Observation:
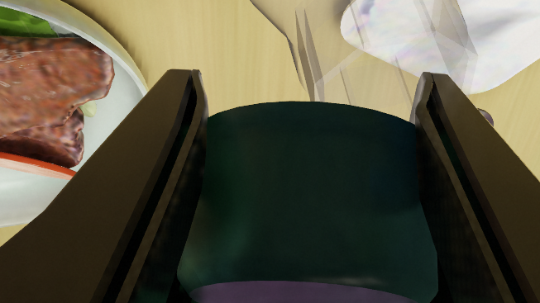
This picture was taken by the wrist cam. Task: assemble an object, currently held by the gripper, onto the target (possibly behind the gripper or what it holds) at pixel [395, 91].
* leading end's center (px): [312, 153]
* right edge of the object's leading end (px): [439, 151]
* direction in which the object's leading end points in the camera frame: [0.06, -0.88, 0.47]
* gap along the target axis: 10.4 mm
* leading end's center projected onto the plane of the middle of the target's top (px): [297, 91]
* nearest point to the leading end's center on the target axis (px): [416, 151]
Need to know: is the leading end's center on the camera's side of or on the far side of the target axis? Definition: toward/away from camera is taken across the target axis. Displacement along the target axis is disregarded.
camera's side
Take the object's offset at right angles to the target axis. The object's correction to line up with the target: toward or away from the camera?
Away
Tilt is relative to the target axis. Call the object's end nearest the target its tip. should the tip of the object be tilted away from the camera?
yes
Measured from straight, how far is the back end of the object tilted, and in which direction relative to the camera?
10°, away from the camera
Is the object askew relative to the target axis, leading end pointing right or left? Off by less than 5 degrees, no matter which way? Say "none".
right
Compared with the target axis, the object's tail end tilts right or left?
left
